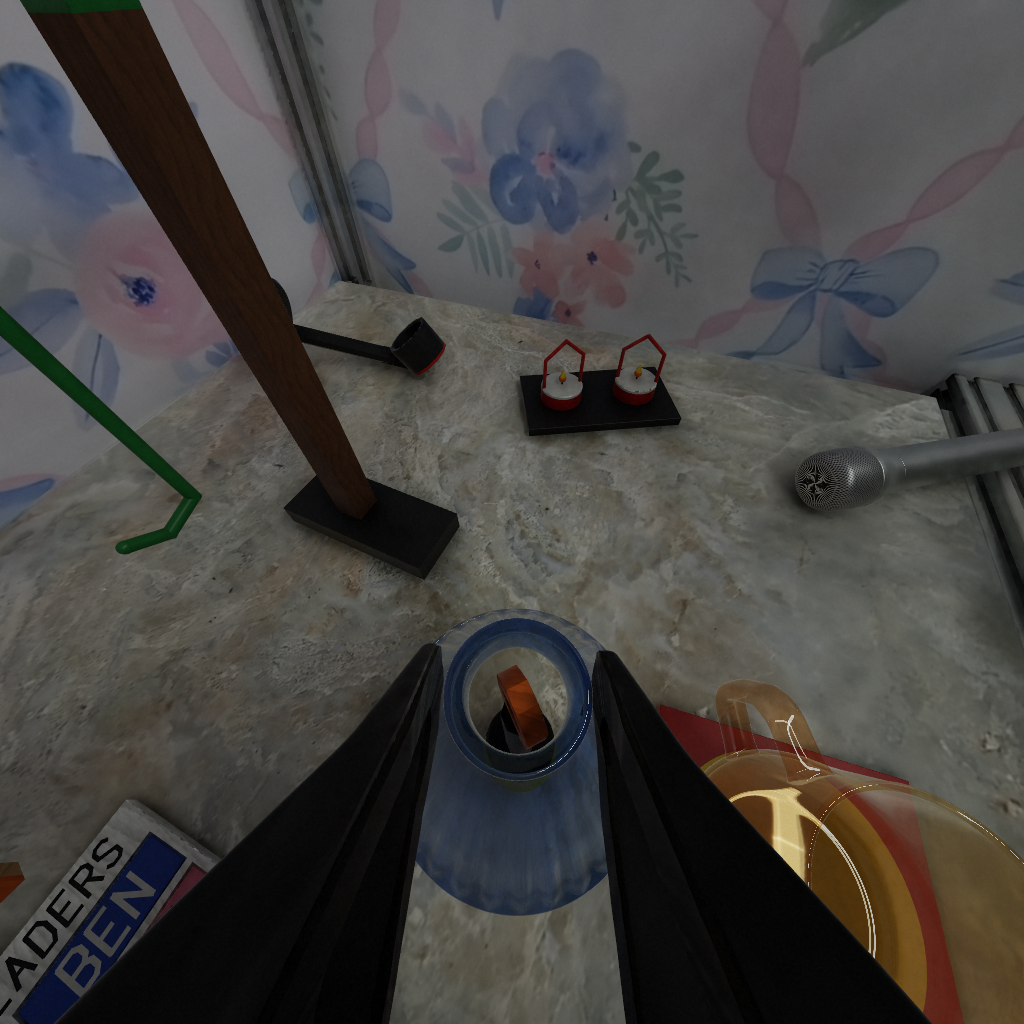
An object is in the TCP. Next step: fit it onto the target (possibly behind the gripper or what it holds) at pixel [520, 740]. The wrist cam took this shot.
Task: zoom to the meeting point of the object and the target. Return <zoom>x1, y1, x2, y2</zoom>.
<zoom>170, 484, 710, 1024</zoom>
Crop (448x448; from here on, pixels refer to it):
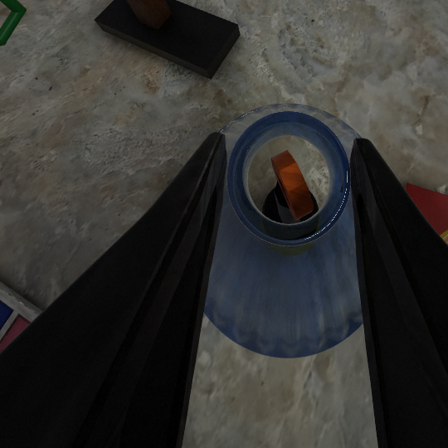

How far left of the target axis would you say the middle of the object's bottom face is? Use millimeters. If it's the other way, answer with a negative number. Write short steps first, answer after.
Lower end at (287, 207), target at (290, 212)
Gap along the axis ≈ 22.5 mm
Pushed straight on, it lands at (287, 212)
Its miss has a component of 3.1 px left
Scale that way ≈ 1.98 px/mm
Offset = 3.1 / 1.98 = 1.6 mm
Final answer: +1.6

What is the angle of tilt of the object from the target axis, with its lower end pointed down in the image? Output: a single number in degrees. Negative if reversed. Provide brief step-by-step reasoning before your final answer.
Lower end at (287, 207)
50 mm back along its center line: (287, 189)
If it were straight, that would be at (286, 186)
The difference has a component of 2.3 px down in the image
At about 3.38 px/mm, that's 2.3 / 3.38 = 0.7 mm
Its back end leans asin(0.7 / 50) = 1° that way, so its lower end points up in the image
Final answer: -1

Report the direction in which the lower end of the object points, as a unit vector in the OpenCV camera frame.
[0.00, 0.57, 0.82]

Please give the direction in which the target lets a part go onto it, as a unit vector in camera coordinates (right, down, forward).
[0.01, 0.59, 0.81]

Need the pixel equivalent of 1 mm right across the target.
2.0

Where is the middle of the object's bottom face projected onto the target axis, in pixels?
(290, 207)

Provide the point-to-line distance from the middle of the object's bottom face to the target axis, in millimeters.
1.6
